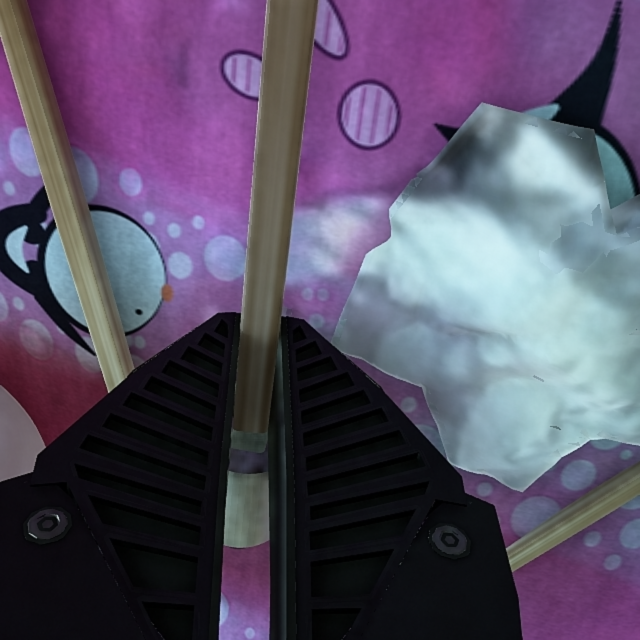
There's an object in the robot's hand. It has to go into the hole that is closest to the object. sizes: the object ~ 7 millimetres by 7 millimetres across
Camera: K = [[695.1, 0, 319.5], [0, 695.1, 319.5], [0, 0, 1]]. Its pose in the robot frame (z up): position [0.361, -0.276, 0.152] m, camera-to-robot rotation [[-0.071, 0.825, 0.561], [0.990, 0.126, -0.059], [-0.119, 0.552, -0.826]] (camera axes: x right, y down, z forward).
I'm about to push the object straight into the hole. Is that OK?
No. Roll the object 6° clockwise, as seen from its back end. Then guide it straight in.
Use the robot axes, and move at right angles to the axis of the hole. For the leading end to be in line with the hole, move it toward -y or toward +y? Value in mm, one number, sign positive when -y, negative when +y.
+0.3
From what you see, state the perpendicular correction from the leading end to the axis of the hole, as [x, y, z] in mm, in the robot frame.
[0.0, -0.3, 0.1]
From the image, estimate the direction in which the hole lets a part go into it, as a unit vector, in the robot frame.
[1.00, -0.06, 0.00]
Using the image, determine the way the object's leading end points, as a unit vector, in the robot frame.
[1.00, -0.06, -0.01]
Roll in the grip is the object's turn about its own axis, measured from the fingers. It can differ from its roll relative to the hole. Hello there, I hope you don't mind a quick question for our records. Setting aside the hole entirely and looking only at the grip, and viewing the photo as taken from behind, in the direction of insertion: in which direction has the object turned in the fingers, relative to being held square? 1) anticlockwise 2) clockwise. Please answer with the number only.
2
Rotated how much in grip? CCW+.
-4°
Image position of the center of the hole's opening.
(247, 435)
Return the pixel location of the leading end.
(250, 427)
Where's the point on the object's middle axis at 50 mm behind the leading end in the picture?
(273, 200)
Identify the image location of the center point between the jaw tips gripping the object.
(255, 376)
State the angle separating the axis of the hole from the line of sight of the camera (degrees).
46°
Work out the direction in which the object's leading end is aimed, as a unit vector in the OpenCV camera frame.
[-0.13, 0.81, 0.57]
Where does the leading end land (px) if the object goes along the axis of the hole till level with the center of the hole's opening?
(249, 435)
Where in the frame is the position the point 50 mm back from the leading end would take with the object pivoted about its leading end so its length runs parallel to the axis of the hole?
(274, 199)
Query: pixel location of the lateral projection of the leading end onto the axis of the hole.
(248, 427)
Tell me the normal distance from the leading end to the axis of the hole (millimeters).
0.4 mm
